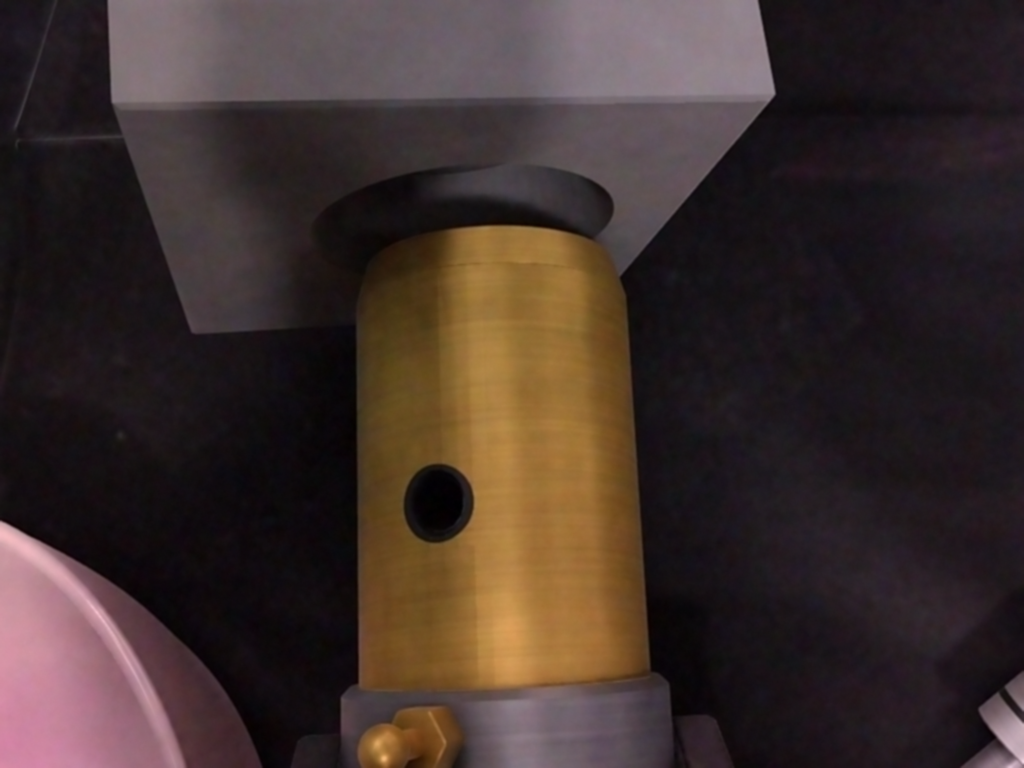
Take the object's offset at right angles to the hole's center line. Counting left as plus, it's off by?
-4.1 mm
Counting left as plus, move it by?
4.1 mm
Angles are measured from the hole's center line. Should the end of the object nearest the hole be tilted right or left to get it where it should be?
left
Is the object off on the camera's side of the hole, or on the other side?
the other side
